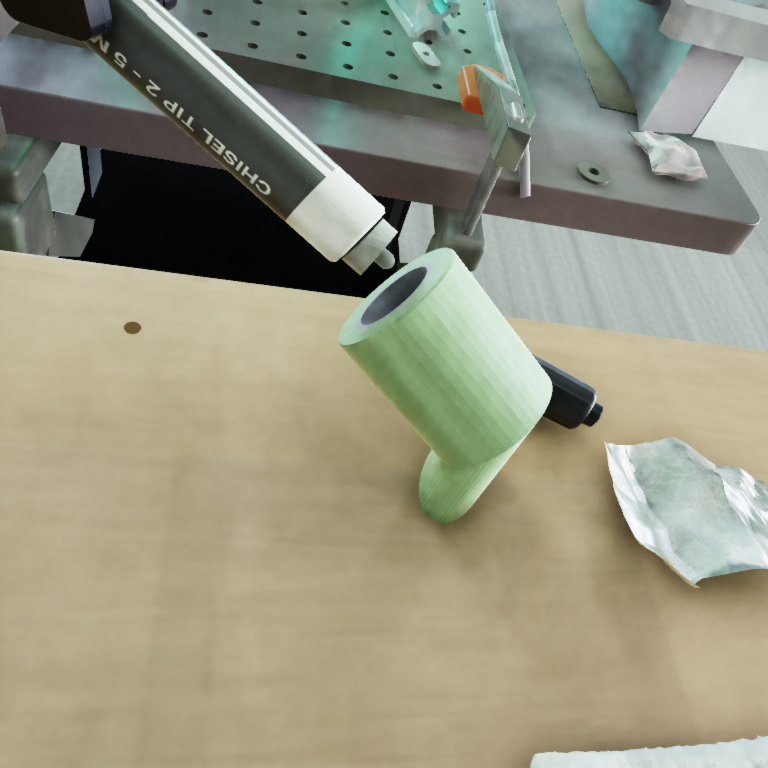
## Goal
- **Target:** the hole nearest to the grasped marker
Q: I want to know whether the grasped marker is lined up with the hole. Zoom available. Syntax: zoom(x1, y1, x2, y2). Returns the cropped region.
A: zoom(90, 0, 560, 470)
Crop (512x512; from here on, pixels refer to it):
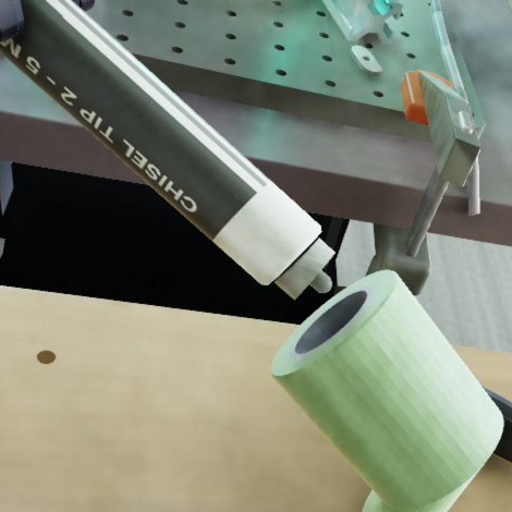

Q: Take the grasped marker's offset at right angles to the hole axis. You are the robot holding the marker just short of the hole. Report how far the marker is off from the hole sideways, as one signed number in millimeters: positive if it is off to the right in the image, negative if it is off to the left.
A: +4 mm

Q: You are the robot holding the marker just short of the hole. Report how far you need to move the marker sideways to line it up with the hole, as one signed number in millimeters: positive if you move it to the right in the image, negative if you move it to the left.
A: -4 mm

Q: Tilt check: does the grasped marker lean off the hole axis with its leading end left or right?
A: right

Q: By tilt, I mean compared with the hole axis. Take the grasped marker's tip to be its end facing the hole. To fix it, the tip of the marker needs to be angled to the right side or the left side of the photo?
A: It needs to be angled to the left side.

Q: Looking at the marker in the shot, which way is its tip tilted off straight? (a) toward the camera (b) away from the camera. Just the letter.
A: a

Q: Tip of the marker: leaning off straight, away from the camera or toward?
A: Toward

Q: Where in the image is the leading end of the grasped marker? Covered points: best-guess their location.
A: [329, 290]

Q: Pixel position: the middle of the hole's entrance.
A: [330, 321]

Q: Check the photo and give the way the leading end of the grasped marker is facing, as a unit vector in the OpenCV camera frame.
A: [0.74, 0.65, 0.17]

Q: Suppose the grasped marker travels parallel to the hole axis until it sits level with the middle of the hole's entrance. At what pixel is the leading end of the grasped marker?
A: [346, 310]

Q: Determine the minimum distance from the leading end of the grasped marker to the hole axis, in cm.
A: 0.4 cm
